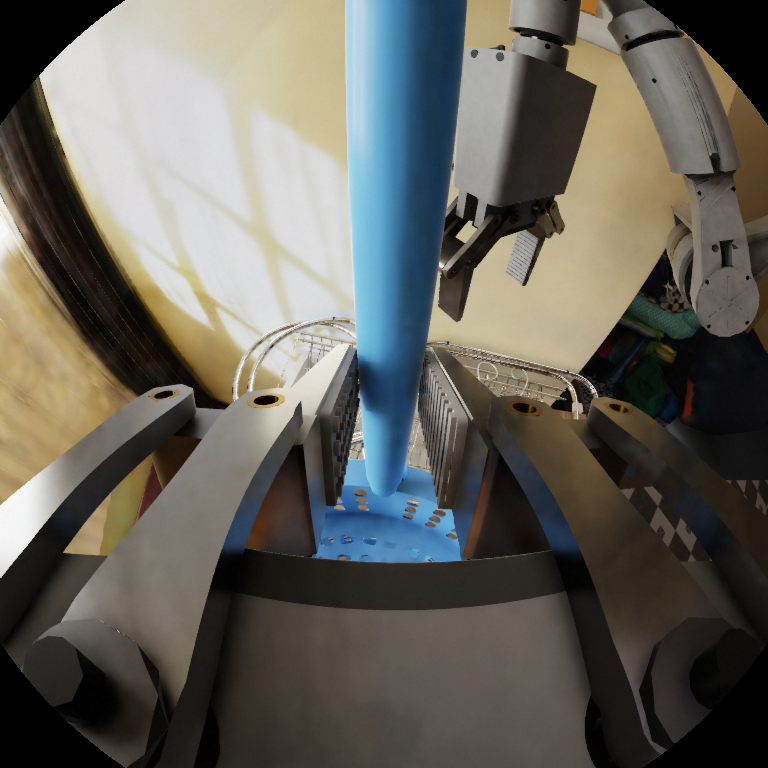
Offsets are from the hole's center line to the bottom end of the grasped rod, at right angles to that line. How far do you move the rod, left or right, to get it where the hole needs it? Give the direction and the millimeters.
4.5 mm right
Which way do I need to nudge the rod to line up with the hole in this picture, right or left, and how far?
Right, 4.5 mm
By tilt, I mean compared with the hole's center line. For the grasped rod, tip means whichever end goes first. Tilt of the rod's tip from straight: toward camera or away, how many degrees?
Toward, 5.0°
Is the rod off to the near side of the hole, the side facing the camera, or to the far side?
near
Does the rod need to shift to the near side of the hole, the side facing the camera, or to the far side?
far
